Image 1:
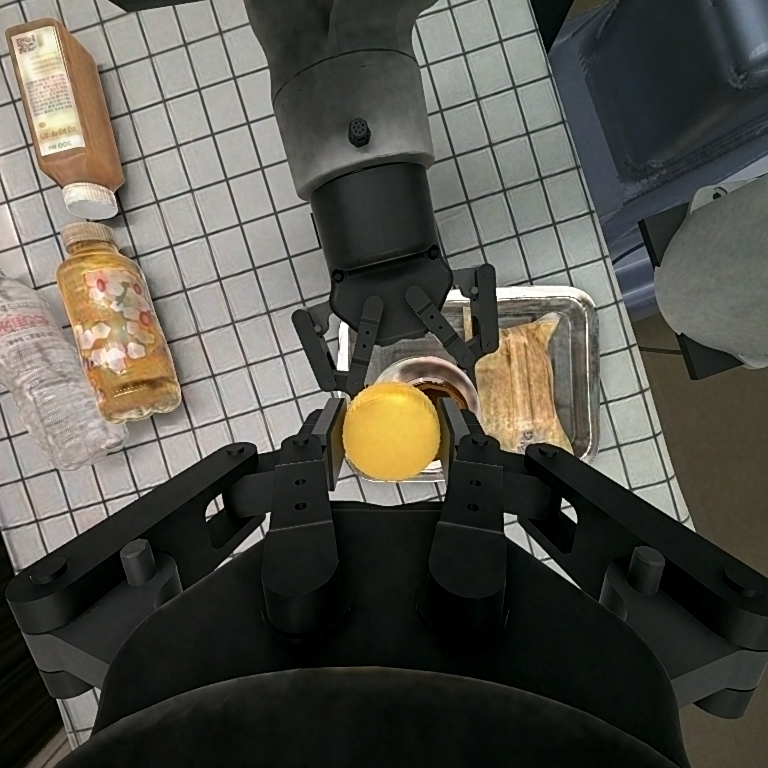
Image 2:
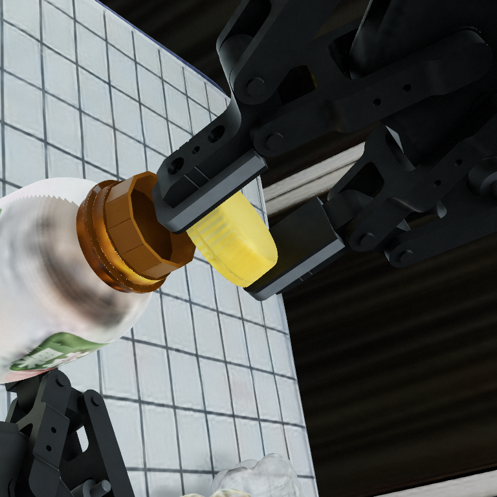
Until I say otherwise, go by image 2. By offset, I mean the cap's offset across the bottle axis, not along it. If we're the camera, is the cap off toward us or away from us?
away from us

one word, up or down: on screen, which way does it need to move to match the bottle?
up

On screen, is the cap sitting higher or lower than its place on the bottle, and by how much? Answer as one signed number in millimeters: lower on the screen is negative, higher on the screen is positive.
-13.0 mm

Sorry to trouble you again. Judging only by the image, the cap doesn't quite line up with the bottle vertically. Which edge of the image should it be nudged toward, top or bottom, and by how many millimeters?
Top, 13.0 mm

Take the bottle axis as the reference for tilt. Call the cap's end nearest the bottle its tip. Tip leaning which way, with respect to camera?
Toward the camera.

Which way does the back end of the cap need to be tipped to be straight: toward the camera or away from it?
The back end needs to be tipped toward the camera.

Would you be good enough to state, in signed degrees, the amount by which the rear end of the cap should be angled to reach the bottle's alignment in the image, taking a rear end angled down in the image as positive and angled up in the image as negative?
+12°
